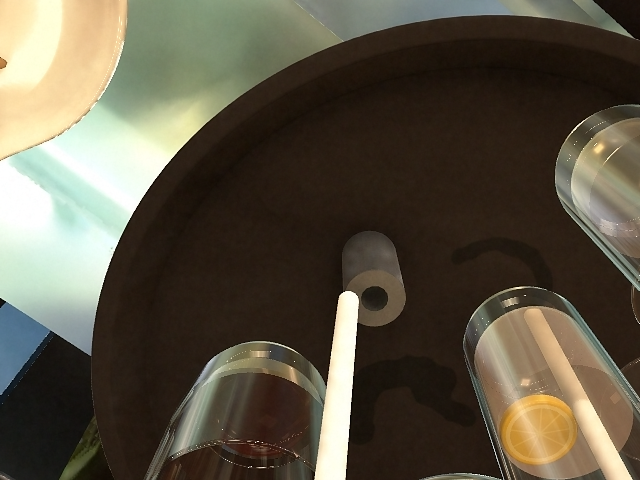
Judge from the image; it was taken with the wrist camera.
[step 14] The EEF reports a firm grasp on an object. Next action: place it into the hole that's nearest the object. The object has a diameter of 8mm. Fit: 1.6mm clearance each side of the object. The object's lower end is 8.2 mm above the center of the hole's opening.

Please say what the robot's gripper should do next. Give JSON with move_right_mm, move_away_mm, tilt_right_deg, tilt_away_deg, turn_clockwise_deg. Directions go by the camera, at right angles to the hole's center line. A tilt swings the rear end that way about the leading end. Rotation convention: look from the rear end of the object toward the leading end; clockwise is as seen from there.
{"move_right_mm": 10.4, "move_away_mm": 3.9, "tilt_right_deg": 4, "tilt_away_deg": -2, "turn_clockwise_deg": 0}
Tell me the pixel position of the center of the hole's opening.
[374, 298]
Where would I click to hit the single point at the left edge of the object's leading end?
[338, 300]
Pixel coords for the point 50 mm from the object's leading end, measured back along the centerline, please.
[341, 367]
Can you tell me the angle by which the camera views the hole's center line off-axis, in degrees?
24°
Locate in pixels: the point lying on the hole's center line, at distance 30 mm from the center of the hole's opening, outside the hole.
[378, 332]
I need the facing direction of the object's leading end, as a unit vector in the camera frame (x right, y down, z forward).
[0.08, -0.37, 0.93]
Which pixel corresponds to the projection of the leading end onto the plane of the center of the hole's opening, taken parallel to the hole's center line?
[348, 292]
